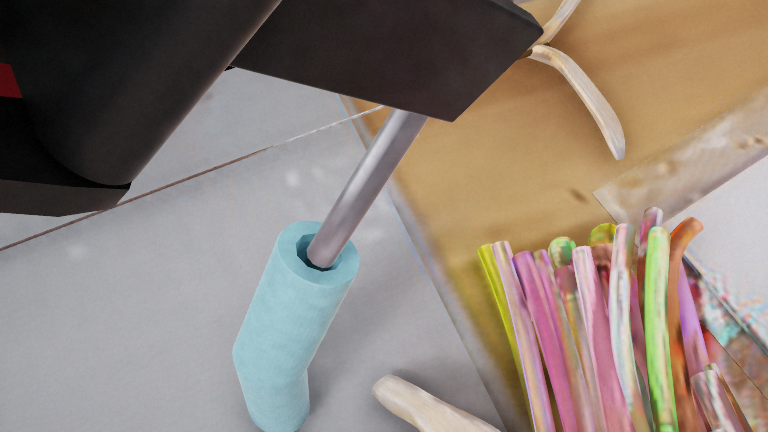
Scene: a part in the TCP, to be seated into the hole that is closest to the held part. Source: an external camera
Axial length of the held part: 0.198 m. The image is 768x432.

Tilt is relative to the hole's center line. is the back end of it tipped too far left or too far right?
right
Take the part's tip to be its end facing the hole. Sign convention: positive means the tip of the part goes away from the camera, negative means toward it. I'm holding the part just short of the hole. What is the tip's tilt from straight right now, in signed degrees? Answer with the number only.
2.0
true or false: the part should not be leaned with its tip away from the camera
true
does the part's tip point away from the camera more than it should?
yes
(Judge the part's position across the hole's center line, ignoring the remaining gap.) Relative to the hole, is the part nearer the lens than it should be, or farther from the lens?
Nearer
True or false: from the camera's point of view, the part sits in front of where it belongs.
True
